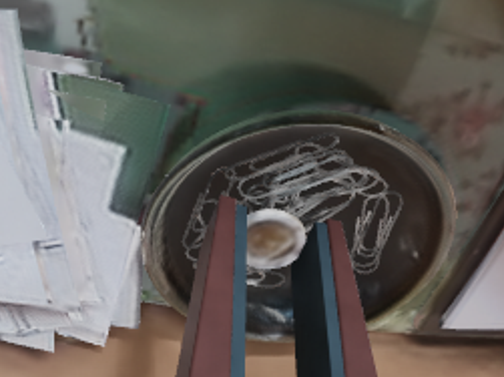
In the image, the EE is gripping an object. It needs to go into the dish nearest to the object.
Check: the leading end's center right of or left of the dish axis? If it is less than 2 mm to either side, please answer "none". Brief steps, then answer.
Leading end at (268, 237), dish at (303, 252)
Gap along the axis ≈ 2.5 mm
Pushed straight in, it lands at (268, 231)
Its miss has a component of 32.4 px left
Scale that way ≈ 3.6 px/mm
Offset = 32.4 / 3.6 = 9.0 mm
So: Left
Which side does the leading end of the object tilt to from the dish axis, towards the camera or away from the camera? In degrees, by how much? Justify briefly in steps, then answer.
If it were straight, the object would be seen about 45° from end-on
It's seen about 41° from end-on
Its rear end leans 45 - 41 = 4° towards the camera, so its leading end points away from the camera
So: Away, 4°
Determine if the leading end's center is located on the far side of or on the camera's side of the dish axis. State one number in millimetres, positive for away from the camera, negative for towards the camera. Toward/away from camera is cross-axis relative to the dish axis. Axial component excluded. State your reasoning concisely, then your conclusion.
Leading end at (268, 237), dish at (303, 252)
Gap along the axis ≈ 2.5 mm
Pushed straight in, it lands at (268, 231)
Its miss has a component of 24.8 px towards the camera
Scale that way ≈ 2.48 px/mm
Offset = 24.8 / 2.48 = 10.0 mm
So: -10.0
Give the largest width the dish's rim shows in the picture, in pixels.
301 px
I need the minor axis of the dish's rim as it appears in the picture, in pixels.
209 px
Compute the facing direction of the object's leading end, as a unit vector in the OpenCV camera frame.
[0.01, -0.45, 0.89]
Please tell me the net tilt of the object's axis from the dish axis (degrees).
4°
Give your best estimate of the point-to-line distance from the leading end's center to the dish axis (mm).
13.5 mm
